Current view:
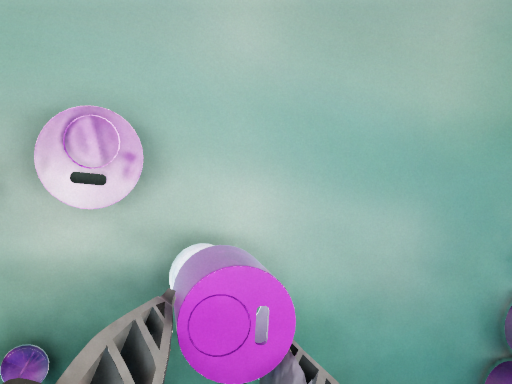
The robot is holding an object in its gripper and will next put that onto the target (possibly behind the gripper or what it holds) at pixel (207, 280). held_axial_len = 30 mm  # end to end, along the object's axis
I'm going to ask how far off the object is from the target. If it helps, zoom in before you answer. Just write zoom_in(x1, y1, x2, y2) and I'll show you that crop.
zoom_in(100, 204, 280, 384)
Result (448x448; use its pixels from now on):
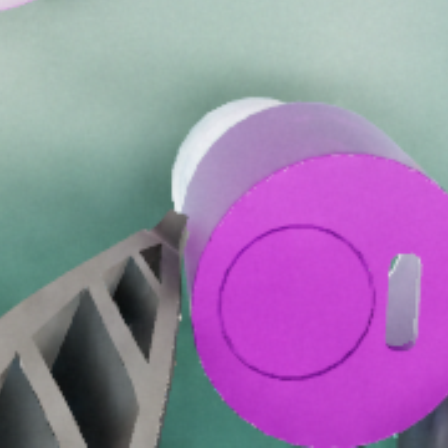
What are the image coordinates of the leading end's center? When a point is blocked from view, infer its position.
(301,219)
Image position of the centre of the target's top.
(267,190)
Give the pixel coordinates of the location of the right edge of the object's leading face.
(417,214)
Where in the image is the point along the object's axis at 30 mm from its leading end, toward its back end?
(343,302)
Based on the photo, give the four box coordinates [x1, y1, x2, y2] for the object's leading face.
[181, 101, 416, 336]
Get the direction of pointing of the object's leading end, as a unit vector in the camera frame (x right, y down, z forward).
[-0.20, -0.05, 0.98]
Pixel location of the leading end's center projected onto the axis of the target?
(314,227)
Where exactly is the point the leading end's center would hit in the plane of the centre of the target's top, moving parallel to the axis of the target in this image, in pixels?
(255,182)
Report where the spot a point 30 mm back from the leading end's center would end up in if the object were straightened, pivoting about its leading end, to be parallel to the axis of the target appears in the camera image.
(387,288)
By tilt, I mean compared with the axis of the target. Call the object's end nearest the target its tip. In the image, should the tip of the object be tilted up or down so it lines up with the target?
down
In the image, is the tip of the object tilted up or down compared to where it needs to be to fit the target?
up
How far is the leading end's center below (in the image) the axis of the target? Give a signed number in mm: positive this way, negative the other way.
-1.1
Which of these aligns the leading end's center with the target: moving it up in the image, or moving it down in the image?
Down
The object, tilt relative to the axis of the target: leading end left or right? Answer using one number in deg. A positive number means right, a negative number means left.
8
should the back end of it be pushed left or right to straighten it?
right
